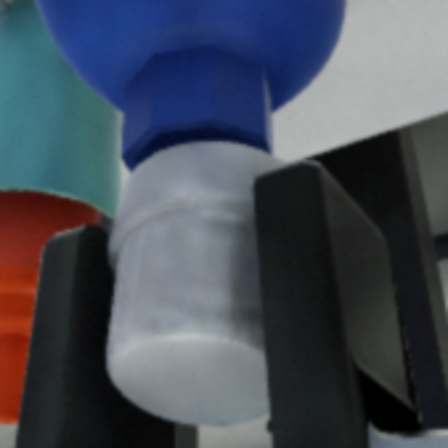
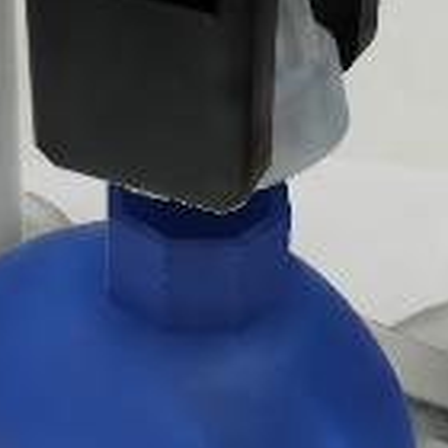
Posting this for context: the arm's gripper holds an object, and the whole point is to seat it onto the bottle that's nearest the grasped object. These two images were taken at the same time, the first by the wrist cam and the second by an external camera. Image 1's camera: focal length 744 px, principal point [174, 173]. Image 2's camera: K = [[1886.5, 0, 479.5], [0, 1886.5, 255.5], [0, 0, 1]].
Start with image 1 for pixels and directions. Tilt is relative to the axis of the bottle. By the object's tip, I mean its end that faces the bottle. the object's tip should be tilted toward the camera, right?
yes

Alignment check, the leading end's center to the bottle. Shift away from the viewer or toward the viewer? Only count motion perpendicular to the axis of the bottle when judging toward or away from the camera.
Toward

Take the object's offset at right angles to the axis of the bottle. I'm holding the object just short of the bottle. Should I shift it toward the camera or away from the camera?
I should shift it toward the camera.

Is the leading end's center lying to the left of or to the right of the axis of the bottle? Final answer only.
Right

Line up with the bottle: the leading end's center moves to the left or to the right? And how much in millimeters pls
2 mm left

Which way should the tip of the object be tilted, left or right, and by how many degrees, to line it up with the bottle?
Left, 7 degrees

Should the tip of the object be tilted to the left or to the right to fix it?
The tip should be tilted to the left.
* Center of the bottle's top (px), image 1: [199, 164]
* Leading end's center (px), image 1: [218, 214]
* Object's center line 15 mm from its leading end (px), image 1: [205, 313]
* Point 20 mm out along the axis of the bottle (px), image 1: [201, 316]
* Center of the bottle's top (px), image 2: [199, 191]
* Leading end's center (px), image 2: [230, 142]
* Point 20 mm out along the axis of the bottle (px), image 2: [207, 21]
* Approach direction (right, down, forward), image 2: [-0.13, 0.79, 0.60]
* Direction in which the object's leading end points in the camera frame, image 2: [0.15, 0.85, 0.50]
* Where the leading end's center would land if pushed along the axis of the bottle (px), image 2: [227, 192]
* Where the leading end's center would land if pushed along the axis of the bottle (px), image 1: [217, 171]

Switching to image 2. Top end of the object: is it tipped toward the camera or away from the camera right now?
away

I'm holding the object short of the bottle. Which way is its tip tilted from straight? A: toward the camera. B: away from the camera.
A

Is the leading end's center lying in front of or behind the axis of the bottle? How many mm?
0 mm

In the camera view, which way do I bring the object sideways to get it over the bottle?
To the left

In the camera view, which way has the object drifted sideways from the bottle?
To the right
